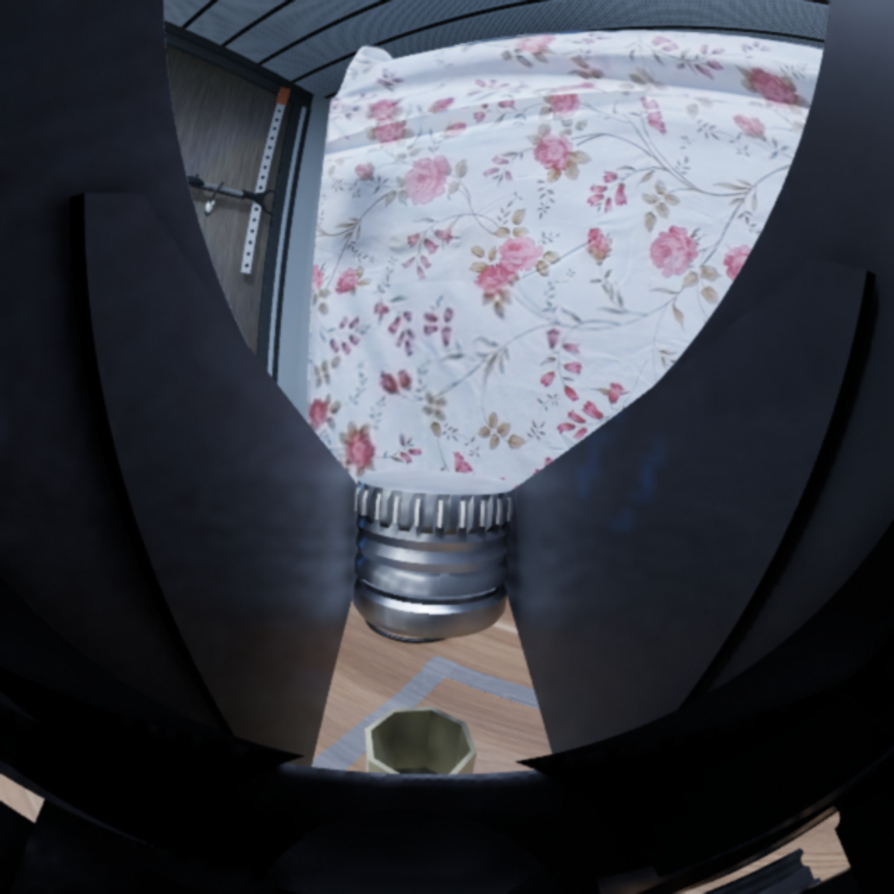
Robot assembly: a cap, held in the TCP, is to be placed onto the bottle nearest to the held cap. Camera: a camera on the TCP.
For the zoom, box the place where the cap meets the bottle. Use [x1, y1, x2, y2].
[170, 464, 600, 894]
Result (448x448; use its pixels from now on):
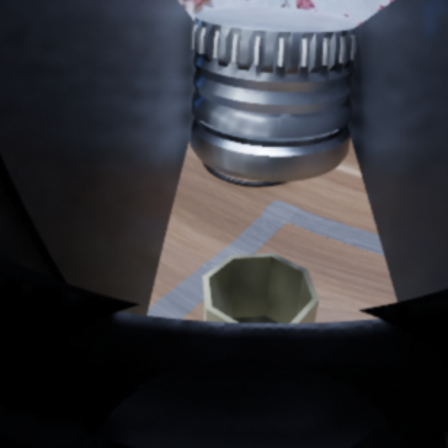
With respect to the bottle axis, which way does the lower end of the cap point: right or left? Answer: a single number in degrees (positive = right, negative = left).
+1
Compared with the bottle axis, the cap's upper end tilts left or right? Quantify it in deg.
Left, 1°
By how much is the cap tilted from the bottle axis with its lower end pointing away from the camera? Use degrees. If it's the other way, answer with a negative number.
-7
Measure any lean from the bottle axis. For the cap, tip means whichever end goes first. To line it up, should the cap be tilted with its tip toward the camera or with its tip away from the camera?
Tilt it 7° with its tip away from the camera.
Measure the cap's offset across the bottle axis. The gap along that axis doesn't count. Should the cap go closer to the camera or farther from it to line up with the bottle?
Closer
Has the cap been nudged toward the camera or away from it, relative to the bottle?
Away from it
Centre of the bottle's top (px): (259, 289)
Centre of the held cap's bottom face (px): (269, 148)
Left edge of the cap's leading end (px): (191, 143)
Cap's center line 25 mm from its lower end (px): (275, 33)
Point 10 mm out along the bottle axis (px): (261, 260)
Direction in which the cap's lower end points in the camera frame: [-0.06, 1.00, 0.05]
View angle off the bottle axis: 43°
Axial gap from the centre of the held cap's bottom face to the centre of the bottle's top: 36.1 mm
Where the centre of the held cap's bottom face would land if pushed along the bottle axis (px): (260, 269)
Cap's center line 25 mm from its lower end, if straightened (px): (277, 36)
